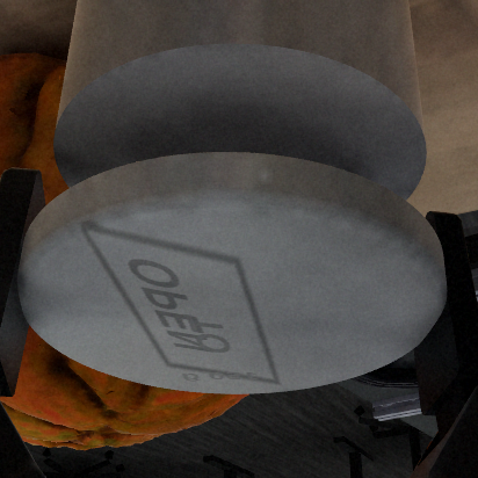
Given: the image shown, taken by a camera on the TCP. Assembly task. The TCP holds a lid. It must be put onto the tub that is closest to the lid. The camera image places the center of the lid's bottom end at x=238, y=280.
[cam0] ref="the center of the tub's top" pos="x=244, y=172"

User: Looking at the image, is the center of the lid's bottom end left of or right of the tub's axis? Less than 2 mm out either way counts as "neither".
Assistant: neither
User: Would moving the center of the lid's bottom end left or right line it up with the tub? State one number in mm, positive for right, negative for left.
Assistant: 1
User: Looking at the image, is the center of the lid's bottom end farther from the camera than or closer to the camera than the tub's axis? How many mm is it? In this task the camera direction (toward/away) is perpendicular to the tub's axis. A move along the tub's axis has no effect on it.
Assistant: 5 mm farther
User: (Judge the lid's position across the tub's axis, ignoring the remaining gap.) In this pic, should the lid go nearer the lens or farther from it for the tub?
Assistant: Nearer
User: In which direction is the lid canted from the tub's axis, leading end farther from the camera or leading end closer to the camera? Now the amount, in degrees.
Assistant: 4 deg farther
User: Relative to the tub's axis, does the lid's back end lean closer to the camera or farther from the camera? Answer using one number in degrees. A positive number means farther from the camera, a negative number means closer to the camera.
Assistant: -4
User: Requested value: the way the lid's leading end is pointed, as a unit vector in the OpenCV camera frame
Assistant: [-0.04, -0.85, 0.52]
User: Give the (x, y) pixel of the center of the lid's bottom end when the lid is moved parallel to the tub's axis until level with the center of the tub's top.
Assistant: x=240, y=186
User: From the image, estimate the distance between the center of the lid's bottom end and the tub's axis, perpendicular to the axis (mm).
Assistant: 5
